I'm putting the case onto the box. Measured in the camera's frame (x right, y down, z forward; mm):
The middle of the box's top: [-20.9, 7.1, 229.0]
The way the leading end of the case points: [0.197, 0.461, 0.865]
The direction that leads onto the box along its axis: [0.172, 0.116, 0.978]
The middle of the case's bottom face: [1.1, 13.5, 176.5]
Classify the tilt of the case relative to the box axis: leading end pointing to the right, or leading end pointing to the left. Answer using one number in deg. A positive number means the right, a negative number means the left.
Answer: +2
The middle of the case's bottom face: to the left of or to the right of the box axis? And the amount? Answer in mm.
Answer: right, 30.4 mm
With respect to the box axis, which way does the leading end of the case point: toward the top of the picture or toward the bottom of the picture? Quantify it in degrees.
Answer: down, 21°
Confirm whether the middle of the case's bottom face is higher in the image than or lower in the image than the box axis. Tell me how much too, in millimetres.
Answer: lower, 12.5 mm
